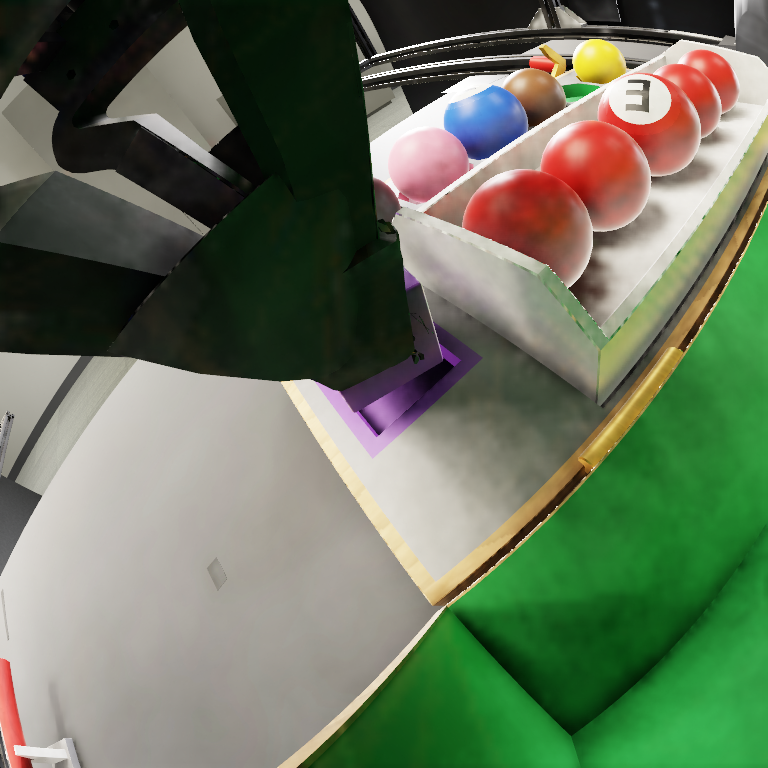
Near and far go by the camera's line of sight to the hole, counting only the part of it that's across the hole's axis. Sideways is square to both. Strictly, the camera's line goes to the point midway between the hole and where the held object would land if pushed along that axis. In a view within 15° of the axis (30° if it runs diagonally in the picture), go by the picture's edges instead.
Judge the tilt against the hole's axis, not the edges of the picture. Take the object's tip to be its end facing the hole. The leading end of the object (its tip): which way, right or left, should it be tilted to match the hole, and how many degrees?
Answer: Right, 8°

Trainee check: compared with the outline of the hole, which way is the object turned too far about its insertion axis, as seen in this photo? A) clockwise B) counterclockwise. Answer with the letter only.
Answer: A
